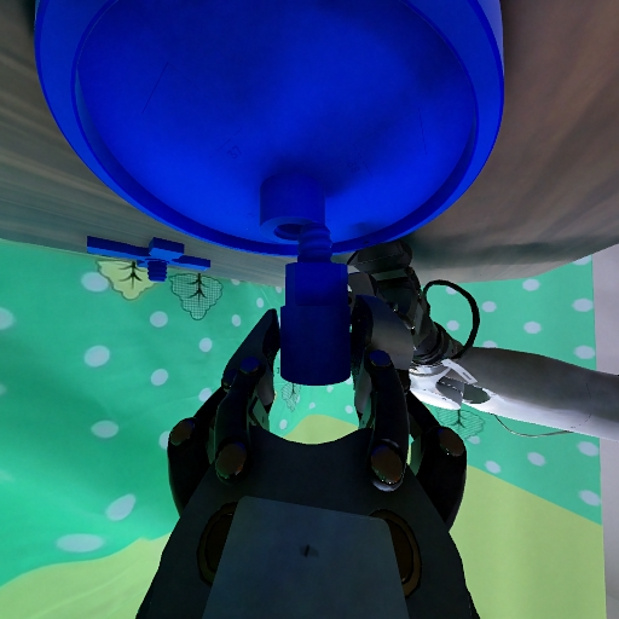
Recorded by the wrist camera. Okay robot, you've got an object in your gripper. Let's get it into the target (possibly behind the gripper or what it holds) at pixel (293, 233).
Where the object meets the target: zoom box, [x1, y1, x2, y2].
[210, 190, 420, 400]
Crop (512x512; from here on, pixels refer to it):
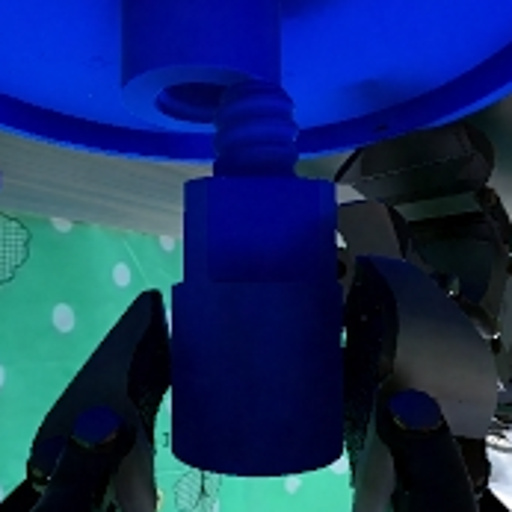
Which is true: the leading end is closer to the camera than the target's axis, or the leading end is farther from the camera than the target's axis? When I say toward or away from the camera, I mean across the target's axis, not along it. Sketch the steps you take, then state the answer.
Leading end at (254, 94), target at (202, 105)
Gap along the axis ≈ 0.7 mm
Pushed straight in, it lands at (254, 91)
Its miss has a component of 14.4 px closer to the camera
Scale that way ≈ 1.62 px/mm
Offset = 14.4 / 1.62 = 8.9 mm
Answer: Closer
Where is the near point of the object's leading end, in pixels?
(257, 78)
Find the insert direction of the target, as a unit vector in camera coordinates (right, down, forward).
[0.00, -1.00, 0.03]
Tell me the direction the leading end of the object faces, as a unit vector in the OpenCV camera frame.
[0.00, -1.00, 0.02]
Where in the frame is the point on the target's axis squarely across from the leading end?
(202, 107)
